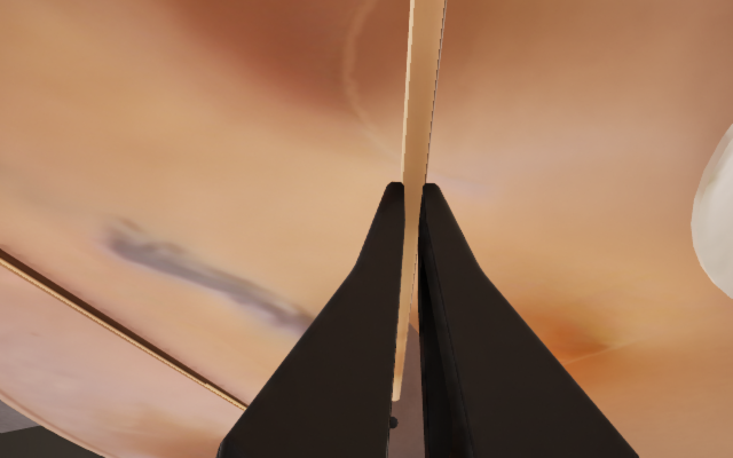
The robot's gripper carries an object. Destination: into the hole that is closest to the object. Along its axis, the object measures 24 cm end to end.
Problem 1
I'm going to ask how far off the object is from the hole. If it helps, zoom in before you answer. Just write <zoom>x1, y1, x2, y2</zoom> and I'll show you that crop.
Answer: <zoom>330, 320, 450, 440</zoom>
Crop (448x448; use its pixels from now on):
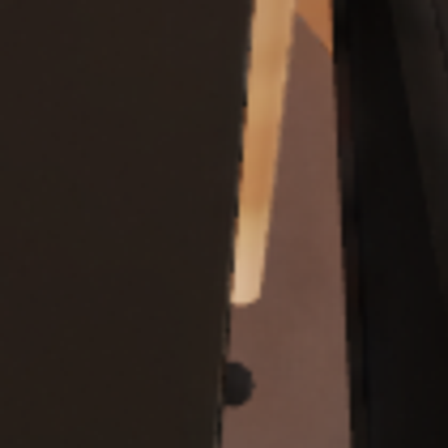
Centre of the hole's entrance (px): (230, 384)
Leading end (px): (242, 284)
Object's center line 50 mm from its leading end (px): (261, 67)
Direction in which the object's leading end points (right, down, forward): [0.01, 0.56, 0.83]
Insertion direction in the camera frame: [-0.01, 0.61, 0.79]
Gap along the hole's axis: 25.0 mm
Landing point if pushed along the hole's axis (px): (231, 380)
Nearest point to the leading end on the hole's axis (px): (241, 288)
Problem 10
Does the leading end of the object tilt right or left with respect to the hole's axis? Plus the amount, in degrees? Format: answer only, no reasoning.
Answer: Right, 0.7 degrees
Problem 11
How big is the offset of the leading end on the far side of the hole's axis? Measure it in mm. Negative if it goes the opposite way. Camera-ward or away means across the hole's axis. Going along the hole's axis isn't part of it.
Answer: +0.4
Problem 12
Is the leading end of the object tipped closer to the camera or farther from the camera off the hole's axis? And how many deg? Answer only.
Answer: Farther, 3.3 degrees
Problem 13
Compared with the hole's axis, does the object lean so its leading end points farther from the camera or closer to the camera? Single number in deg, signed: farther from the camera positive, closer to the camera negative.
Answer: +3.3
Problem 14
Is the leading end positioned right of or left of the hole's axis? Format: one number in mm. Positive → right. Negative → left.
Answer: +0.1
